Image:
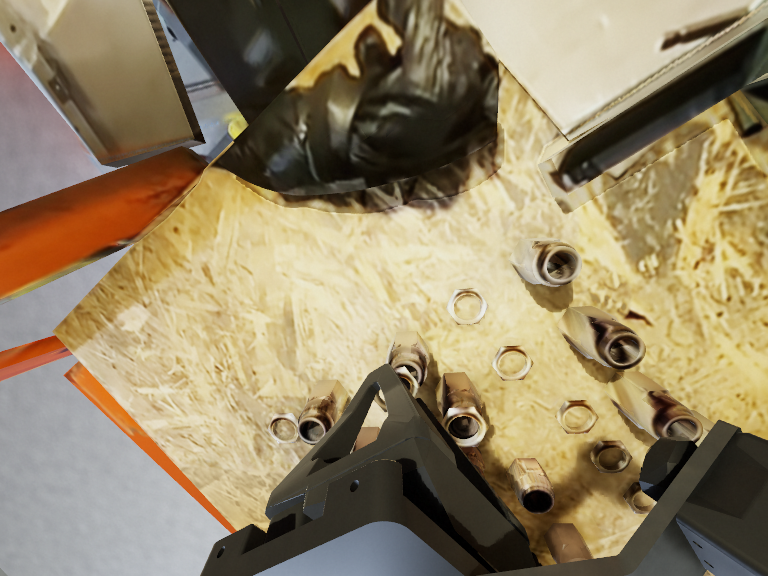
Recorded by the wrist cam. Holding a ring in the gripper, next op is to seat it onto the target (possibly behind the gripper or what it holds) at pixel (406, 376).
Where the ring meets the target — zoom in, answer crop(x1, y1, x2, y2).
crop(340, 330, 450, 440)
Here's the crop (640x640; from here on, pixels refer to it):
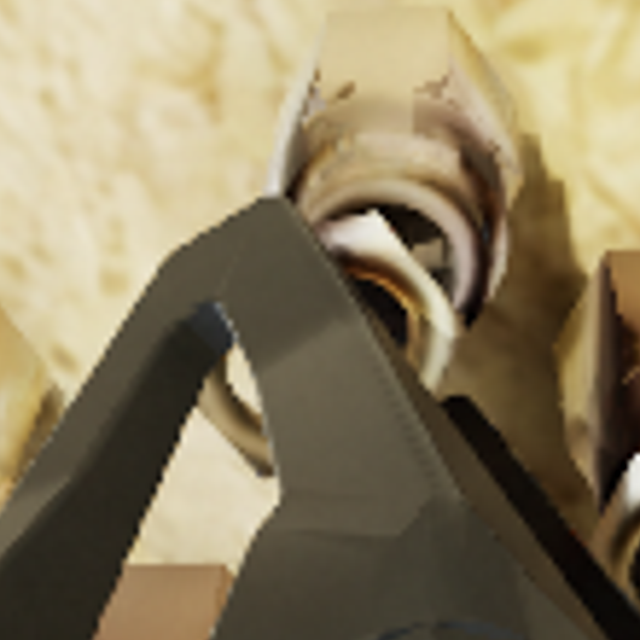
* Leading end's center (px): (316, 338)
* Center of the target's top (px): (389, 269)
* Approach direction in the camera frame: [0.09, -0.21, 0.97]
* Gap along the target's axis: 9 mm
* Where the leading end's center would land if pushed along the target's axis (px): (321, 291)

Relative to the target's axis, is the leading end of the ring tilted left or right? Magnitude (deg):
Left, 16 deg

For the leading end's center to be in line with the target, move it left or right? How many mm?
Right, 7 mm

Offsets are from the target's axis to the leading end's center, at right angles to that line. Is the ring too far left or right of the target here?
left

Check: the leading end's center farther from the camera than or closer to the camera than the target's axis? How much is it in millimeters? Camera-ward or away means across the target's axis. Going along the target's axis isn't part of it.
Farther, 3 mm

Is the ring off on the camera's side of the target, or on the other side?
the other side
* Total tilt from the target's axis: 17 deg
